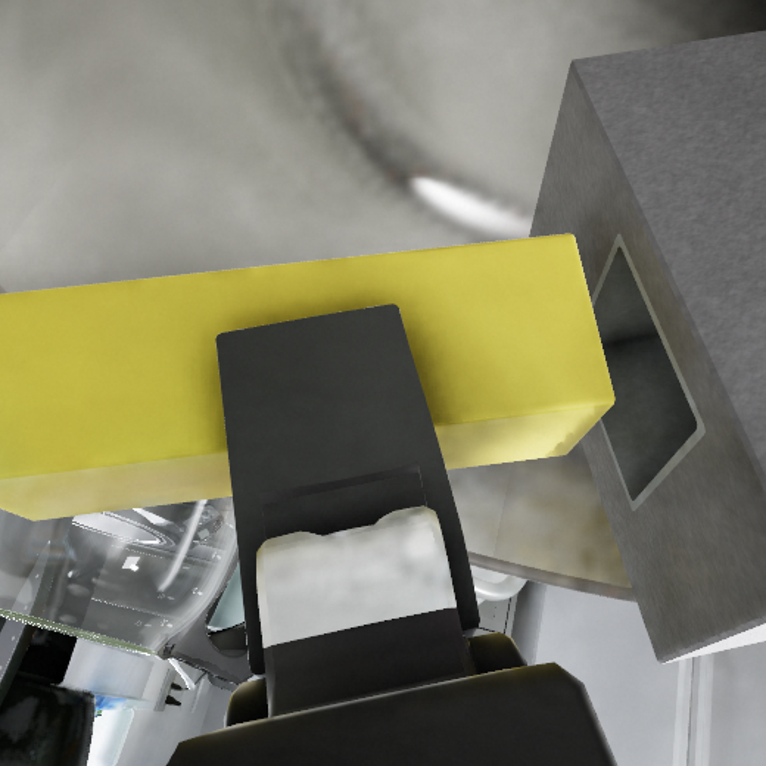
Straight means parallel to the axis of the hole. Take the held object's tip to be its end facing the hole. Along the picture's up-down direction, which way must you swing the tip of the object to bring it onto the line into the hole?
Upward

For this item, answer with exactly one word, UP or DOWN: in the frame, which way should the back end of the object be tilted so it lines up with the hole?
DOWN

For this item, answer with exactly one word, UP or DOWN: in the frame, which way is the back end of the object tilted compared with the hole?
UP

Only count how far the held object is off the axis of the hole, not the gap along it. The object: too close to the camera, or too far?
Too close

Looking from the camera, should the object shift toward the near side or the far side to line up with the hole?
Far side

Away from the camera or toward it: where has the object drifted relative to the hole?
Toward it

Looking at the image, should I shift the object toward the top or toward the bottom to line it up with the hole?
Shift it toward the bottom of the image.
